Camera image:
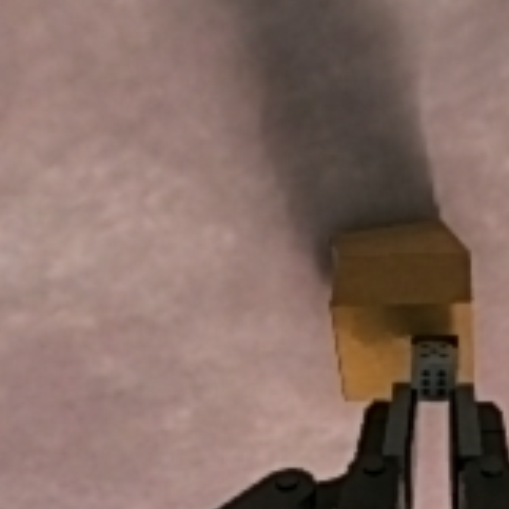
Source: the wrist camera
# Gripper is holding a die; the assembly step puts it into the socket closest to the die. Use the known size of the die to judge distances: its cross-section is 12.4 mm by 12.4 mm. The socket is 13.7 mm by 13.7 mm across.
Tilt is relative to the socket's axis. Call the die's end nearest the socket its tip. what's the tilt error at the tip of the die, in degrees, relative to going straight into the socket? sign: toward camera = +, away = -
-15°
